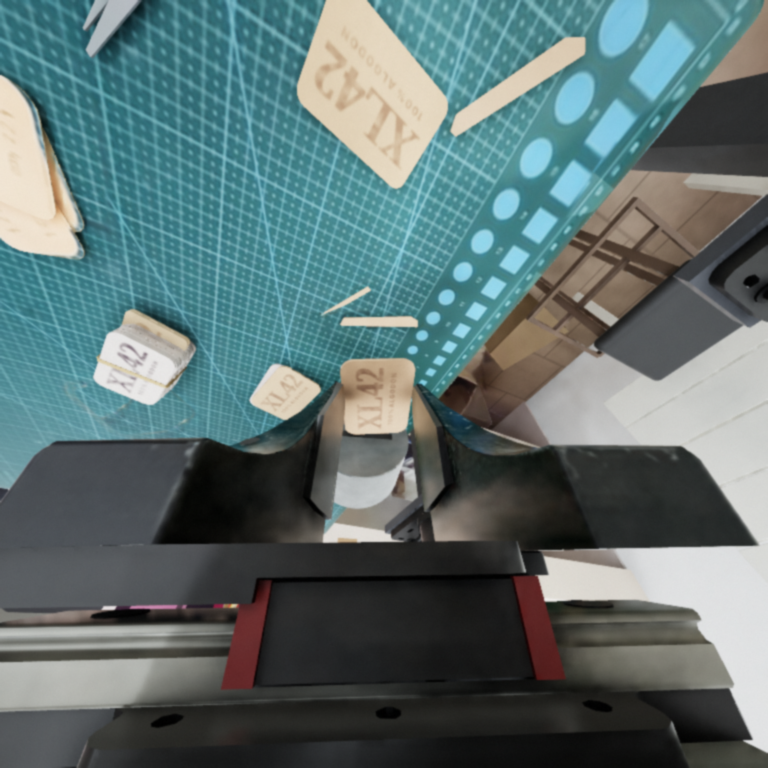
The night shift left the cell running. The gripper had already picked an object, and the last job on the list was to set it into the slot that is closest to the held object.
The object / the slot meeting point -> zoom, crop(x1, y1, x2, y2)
crop(290, 310, 460, 480)
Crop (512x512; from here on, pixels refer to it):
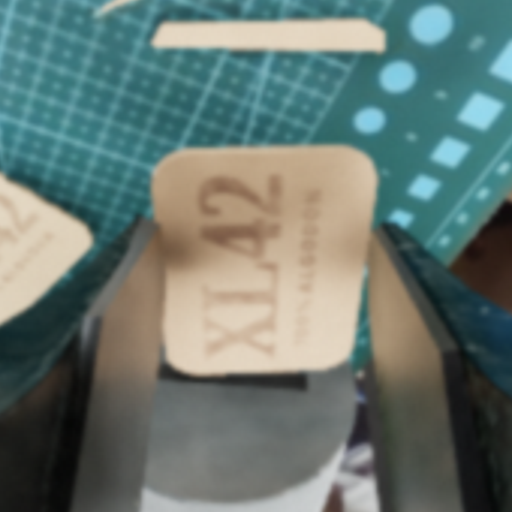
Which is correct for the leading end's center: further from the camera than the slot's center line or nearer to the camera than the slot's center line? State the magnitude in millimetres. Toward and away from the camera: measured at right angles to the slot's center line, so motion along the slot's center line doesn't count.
9.3 mm nearer
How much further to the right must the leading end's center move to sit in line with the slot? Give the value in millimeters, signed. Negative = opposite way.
-8.7
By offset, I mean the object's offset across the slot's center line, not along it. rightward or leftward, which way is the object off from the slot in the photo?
rightward
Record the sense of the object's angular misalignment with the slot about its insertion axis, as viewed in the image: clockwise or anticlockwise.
anticlockwise
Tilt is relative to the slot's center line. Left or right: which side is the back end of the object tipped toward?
Left
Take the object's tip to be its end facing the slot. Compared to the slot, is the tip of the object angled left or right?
Right.
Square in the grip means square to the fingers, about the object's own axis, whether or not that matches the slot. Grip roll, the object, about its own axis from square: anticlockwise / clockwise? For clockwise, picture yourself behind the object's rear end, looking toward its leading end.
Anticlockwise
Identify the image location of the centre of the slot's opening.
[219, 375]
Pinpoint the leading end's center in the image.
[259, 369]
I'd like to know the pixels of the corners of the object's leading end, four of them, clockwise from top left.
[182, 369], [335, 362], [336, 369], [182, 375]
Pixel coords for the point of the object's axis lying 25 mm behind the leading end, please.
[262, 289]
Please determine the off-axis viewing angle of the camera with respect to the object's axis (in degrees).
39
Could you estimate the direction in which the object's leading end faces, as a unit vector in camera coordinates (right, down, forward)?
[-0.04, 0.76, 0.65]
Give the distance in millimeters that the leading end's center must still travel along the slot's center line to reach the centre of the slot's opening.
16.6 mm
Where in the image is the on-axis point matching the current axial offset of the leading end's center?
[227, 330]
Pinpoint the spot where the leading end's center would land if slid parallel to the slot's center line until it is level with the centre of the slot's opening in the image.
[249, 413]
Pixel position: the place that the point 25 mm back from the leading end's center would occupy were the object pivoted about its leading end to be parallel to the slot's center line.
[276, 290]
